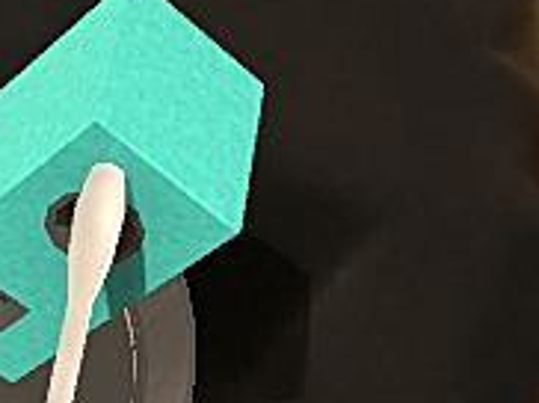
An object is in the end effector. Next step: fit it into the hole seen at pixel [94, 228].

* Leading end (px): x=109, y=163
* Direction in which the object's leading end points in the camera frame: [0.20, -0.91, 0.37]

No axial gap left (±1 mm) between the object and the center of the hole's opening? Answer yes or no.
Yes
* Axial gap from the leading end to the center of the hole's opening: 0.1 mm
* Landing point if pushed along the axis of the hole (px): x=110, y=162
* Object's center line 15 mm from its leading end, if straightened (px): x=83, y=269

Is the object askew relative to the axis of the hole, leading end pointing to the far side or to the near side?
Near side

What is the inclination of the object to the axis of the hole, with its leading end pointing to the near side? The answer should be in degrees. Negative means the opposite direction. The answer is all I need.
16

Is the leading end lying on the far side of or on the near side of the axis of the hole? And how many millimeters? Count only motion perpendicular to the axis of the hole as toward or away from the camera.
9.5 mm to the near side

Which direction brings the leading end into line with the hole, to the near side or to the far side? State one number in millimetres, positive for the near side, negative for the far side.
-9.5
